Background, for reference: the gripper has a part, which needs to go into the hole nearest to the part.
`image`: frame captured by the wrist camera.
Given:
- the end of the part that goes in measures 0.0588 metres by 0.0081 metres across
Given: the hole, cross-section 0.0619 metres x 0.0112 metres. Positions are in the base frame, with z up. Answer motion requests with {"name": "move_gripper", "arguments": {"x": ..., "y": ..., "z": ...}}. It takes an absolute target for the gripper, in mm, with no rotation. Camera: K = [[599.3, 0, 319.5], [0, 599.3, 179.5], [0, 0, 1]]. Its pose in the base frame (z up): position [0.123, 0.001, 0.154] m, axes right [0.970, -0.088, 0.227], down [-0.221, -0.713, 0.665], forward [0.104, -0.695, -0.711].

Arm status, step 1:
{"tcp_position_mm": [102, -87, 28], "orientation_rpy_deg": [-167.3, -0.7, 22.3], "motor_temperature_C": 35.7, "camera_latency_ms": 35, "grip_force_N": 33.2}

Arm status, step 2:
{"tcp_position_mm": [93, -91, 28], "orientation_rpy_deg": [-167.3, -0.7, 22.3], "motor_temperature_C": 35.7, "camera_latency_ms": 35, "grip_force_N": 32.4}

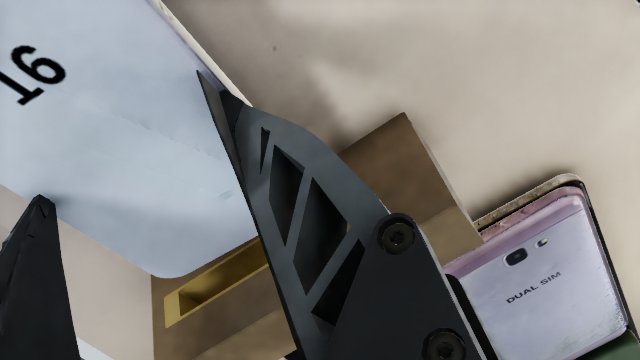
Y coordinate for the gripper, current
-91
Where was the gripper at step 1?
[102, -87, 28]
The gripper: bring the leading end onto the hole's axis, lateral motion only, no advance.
{"name": "move_gripper", "arguments": {"x": 87, "y": -94, "z": 26}}
